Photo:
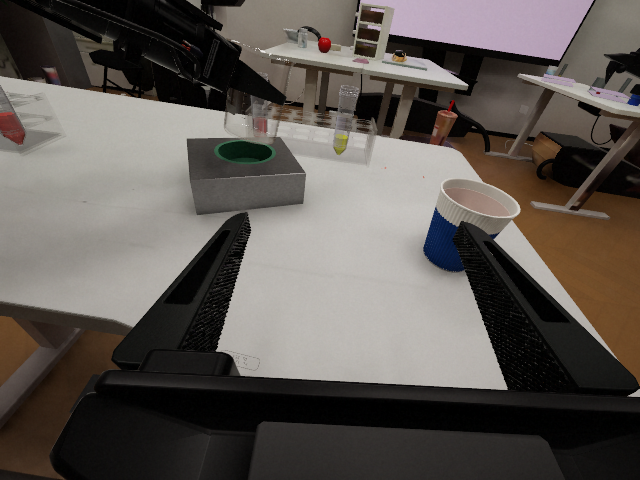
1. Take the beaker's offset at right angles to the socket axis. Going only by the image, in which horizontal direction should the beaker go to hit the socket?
Leftward
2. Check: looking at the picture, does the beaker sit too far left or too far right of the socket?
Too far right
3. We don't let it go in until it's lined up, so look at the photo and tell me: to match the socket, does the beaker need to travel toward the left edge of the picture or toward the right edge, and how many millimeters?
Toward the left edge, 7 mm
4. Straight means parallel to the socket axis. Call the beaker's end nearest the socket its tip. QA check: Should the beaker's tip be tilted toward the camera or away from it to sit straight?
The tip should be tilted 4° away from the camera.
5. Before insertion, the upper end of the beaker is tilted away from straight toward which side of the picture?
Right
